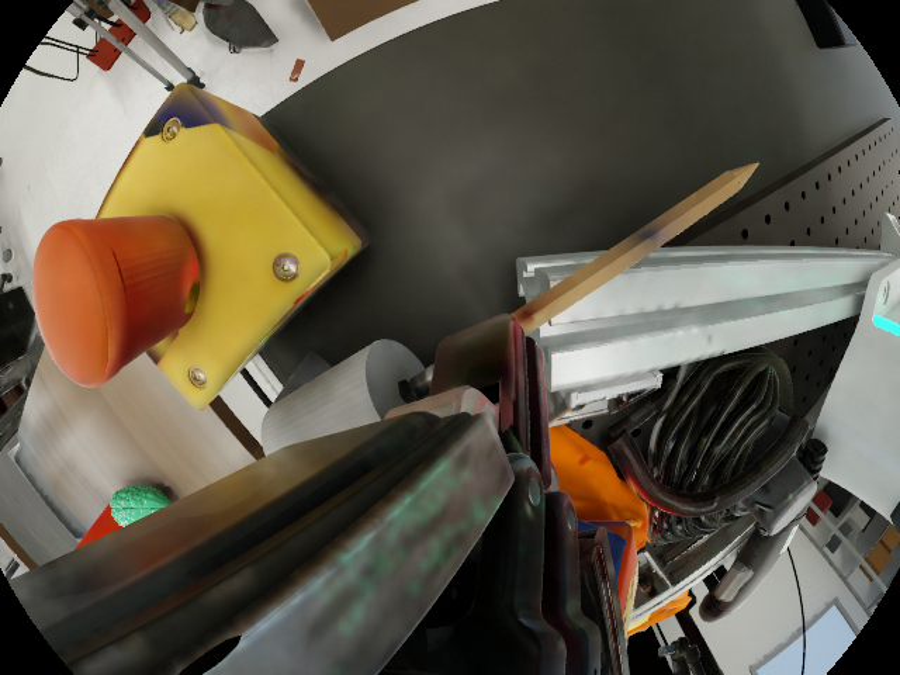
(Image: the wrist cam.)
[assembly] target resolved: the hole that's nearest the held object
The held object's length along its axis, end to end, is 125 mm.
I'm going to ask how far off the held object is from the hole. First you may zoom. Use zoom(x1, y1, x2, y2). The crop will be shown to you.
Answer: zoom(340, 310, 490, 460)
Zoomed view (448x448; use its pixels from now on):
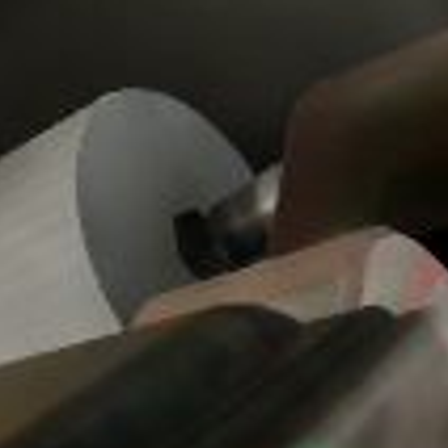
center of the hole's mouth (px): (202, 247)
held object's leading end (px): (225, 239)
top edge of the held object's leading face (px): (206, 208)
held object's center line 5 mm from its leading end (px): (269, 213)
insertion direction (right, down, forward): [-0.82, 0.44, 0.37]
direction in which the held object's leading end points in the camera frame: [-0.81, 0.53, 0.23]
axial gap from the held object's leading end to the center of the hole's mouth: 1.5 mm
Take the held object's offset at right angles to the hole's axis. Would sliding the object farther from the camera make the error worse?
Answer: Yes
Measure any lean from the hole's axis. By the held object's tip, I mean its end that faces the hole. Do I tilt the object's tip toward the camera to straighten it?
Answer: No.
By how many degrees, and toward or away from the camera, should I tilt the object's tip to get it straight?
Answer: 8 degrees, away from the camera.
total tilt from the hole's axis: 10°
